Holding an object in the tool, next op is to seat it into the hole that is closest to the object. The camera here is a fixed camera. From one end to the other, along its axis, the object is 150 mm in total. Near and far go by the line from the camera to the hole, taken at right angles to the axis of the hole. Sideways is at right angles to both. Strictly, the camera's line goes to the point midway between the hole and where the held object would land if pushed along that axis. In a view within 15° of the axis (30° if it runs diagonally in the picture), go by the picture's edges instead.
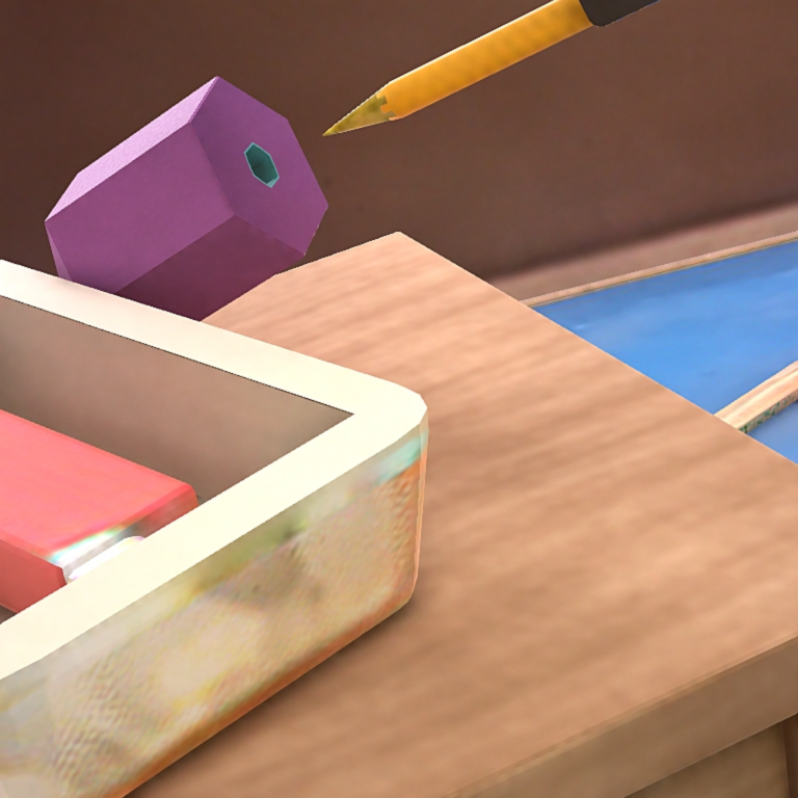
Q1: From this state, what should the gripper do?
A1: Swing the object's rear end 7° toward the top of the picture and 6° nearer to the camera, pivoting on its leading end. Shift the object 2.0 mm toward the top of the picture and 5.2 mm further from the camera. Then slide it straight in.

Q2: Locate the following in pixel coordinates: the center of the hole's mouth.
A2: (261, 165)

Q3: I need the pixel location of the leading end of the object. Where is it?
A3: (323, 135)

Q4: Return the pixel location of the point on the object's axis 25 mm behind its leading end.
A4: (420, 87)

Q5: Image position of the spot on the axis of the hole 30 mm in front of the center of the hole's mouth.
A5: (361, 99)

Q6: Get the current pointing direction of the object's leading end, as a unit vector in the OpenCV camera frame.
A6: [-0.85, 0.36, 0.39]

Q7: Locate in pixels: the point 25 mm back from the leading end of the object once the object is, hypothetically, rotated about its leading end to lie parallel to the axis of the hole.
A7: (410, 78)

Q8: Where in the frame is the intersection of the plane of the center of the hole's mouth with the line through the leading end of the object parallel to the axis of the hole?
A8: (257, 178)
